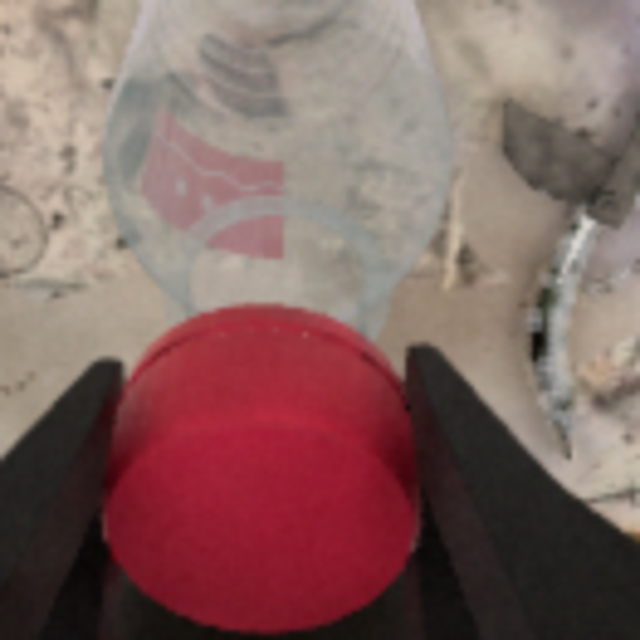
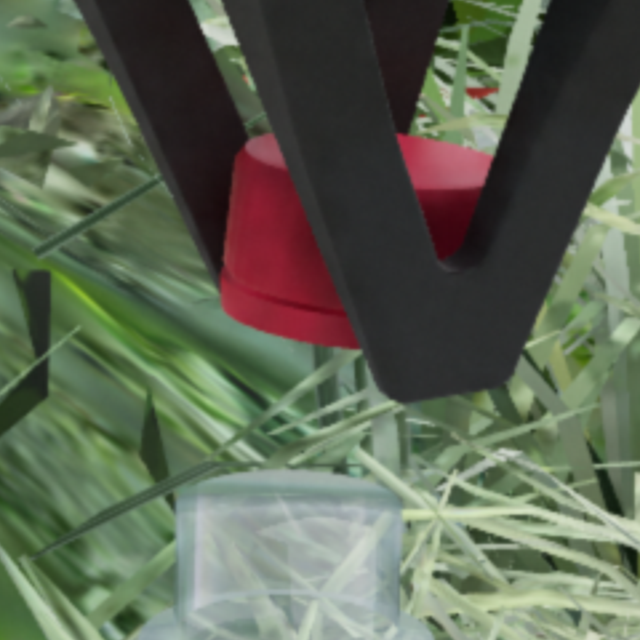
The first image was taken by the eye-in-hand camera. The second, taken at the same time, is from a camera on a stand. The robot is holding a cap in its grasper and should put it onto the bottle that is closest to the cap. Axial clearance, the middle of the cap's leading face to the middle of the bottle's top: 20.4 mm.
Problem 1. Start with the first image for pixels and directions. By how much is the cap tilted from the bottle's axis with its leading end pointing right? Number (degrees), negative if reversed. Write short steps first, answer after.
Leading end at (264, 424)
10 mm back along its center line: (261, 484)
If it were straight, that would be at (263, 490)
The difference has a component of 1.7 px left
At about 9.82 px/mm, that's 1.7 / 9.82 = 0.2 mm
Its rear end leans asin(0.2 / 10) = 1° that way, so its leading end points right
Answer: 1

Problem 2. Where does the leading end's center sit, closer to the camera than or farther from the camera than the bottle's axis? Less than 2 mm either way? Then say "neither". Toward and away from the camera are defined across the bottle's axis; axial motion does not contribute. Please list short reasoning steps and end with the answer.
The first image: leading end at (264, 424), bottle at (276, 369)
The second image: leading end at (364, 316), bottle at (288, 505)
Let g be the gap along the axis, d the offset away from the first image's camera, and s the offset to the right in the first image
s ≈ -1.4 mm
In the first image it looks 6.2 mm out along the axis: 0.65 g + 0.76 d + 0.01 s = 6.2
In the second image it looks 21.0 mm out along the axis: 0.95 g - 0.13 d - 0.3 s = 21.0
Solving: g = 20.4 mm, d = -9.3 mm
Answer: closer

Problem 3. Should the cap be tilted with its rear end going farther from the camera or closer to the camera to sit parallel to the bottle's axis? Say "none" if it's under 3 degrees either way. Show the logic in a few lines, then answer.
If it were straight, the cap would be seen about 44° from end-on
It's seen about 39° from end-on
Its rear end leans 44 - 39 = 5° closer to the camera, so its leading end points farther from the camera
Answer: farther
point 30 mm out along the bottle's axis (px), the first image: (276, 544)
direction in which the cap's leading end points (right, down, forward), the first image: [0.00, -0.35, 0.94]
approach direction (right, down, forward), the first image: [-0.01, -0.43, 0.90]
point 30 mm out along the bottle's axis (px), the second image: (293, 243)
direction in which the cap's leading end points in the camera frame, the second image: [-0.10, 0.96, 0.25]
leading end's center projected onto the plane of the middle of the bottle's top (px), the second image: (360, 491)
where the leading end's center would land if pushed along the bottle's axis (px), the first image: (266, 312)
